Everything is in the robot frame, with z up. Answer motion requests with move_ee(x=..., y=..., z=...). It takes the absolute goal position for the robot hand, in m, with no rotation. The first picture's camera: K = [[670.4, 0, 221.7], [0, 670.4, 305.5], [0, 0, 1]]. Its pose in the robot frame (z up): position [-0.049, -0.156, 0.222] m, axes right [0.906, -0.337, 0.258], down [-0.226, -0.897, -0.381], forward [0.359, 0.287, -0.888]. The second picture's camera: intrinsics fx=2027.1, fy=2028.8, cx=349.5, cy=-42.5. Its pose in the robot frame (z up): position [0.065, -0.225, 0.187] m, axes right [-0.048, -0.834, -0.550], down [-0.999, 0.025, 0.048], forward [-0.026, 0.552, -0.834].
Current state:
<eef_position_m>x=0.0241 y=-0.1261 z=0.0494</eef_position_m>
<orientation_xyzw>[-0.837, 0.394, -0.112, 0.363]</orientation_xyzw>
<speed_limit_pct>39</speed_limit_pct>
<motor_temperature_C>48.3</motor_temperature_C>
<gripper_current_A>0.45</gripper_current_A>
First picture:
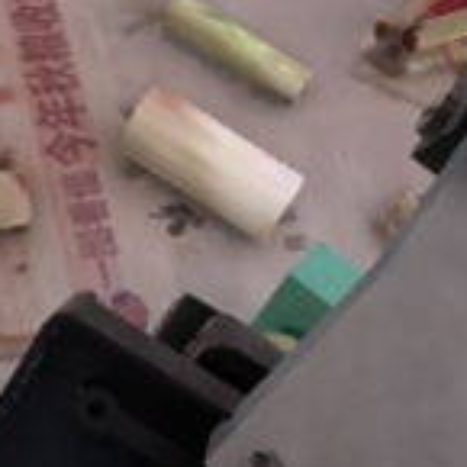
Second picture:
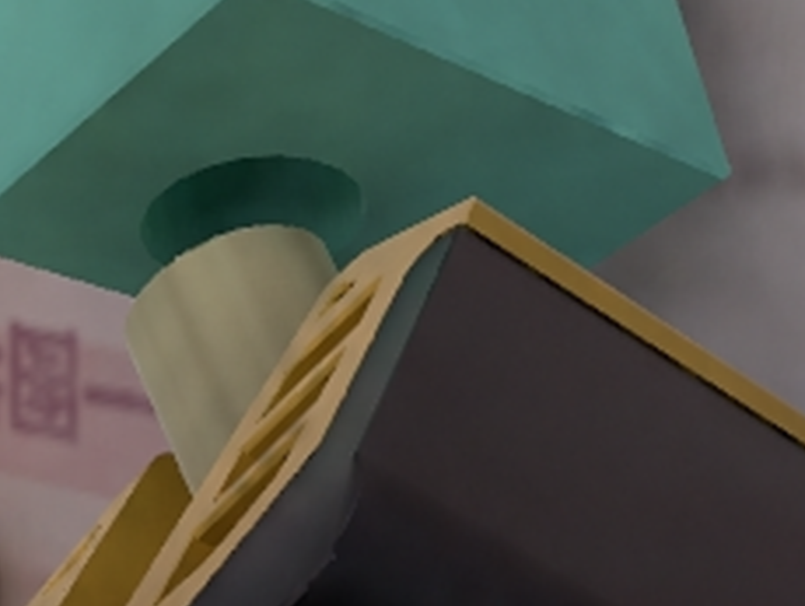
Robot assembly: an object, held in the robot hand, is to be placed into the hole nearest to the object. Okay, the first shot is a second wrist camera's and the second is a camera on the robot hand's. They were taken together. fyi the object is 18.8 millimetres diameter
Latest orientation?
[-0.837, 0.394, -0.112, 0.363]

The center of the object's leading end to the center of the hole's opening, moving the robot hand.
move_ee(x=0.0295, y=-0.1261, z=0.0447)
